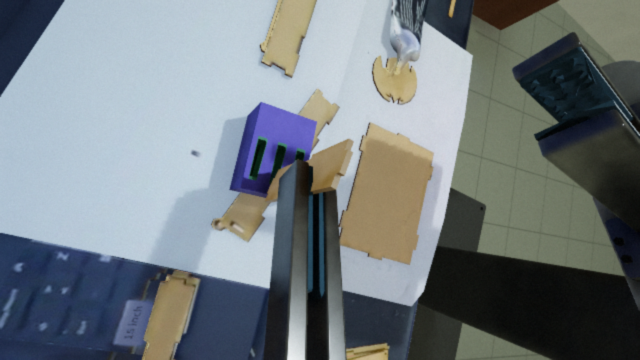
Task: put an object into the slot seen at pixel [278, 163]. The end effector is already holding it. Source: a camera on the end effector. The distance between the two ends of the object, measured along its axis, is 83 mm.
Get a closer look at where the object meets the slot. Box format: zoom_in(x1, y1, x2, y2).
zoom_in(210, 90, 370, 250)
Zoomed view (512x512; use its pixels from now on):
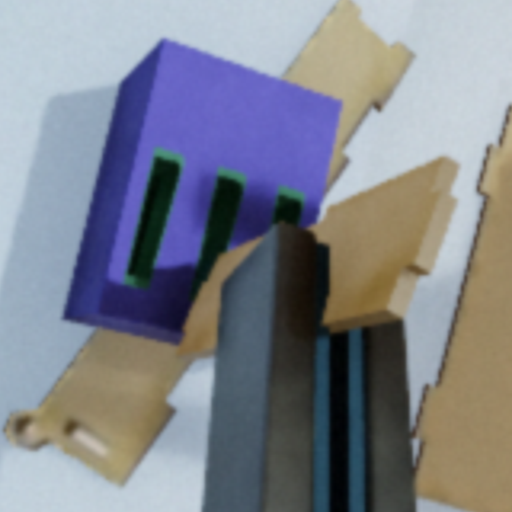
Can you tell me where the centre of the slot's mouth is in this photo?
[218, 236]
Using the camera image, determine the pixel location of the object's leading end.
[198, 309]
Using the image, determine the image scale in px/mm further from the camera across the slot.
4.9
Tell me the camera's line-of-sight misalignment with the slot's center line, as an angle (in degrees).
19
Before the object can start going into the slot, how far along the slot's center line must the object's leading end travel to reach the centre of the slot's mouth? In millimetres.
2.7 mm
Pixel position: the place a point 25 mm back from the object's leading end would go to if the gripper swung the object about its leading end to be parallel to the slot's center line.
[242, 303]
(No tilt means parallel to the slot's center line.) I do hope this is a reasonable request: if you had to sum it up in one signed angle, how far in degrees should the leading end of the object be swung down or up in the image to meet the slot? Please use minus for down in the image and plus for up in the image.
+3°
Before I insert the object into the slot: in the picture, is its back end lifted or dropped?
Lifted
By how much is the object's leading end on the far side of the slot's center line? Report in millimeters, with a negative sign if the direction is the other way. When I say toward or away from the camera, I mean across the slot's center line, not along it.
-8.2
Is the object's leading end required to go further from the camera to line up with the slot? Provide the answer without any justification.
yes
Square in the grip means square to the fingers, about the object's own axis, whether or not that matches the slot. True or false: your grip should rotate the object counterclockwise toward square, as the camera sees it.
True
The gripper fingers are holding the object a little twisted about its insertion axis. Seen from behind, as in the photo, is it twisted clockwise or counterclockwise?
Clockwise
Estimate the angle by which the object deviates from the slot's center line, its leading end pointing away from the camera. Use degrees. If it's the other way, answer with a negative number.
-3
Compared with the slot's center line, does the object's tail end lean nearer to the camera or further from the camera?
further
